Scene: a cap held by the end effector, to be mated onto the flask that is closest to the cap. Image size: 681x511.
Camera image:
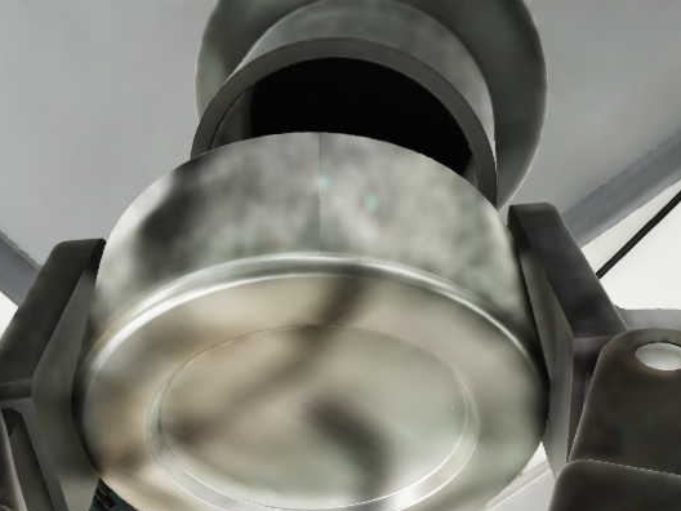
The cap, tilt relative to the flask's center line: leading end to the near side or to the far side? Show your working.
Leading end at (313, 304)
20 mm back along its center line: (315, 420)
If it were straight, that would be at (288, 389)
The difference has a component of 27.9 px to the far side
At about 6.64 px/mm, that's 27.9 / 6.64 = 4.2 mm
Its tail end leans asin(4.2 / 20) = 12° that way, so its leading end points to the near side
So: near side
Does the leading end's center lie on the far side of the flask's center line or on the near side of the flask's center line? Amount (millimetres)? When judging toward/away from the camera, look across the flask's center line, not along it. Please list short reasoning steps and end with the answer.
Leading end at (313, 304), flask at (340, 195)
Gap along the axis ≈ 25.5 mm
Pushed straight on, it lands at (336, 225)
Its miss has a component of 30.3 px to the far side
Scale that way ≈ 5.68 px/mm
Offset = 30.3 / 5.68 = 5.3 mm
So: far side, 5.3 mm
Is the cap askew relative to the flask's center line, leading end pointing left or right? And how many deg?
left, 12°
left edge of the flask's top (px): (189, 149)
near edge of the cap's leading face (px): (374, 135)
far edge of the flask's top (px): (303, 322)
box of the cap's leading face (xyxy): [99, 130, 521, 430]
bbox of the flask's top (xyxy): [189, 37, 497, 327]
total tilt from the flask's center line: 17°
